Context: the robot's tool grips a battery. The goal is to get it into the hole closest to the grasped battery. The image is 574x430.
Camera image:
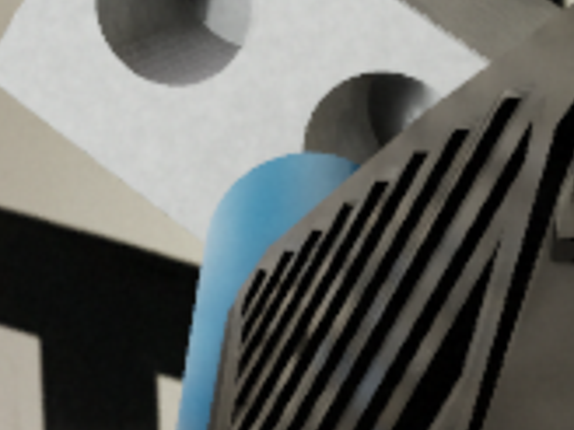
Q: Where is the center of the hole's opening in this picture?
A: [386, 158]

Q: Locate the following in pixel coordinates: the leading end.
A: [308, 252]

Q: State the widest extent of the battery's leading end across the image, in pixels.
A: 206 px

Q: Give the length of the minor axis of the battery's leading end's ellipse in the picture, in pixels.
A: 202 px

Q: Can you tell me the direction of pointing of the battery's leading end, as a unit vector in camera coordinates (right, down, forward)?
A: [-0.02, -0.05, 1.00]

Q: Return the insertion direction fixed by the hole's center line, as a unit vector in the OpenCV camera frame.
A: [0.30, -0.04, 0.95]

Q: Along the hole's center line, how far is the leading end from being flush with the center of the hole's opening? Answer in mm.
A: 35 mm

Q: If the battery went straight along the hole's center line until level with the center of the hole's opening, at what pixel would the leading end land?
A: [405, 161]

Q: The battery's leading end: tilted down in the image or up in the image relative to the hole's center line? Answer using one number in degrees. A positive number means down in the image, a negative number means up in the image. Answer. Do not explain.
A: 0

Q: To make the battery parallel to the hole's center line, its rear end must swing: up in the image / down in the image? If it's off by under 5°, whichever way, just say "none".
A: none

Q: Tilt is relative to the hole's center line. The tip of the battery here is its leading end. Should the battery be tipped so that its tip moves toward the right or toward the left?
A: Its tip should move toward the right.

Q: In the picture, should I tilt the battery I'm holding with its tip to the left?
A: No

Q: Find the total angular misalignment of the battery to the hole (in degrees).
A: 18°
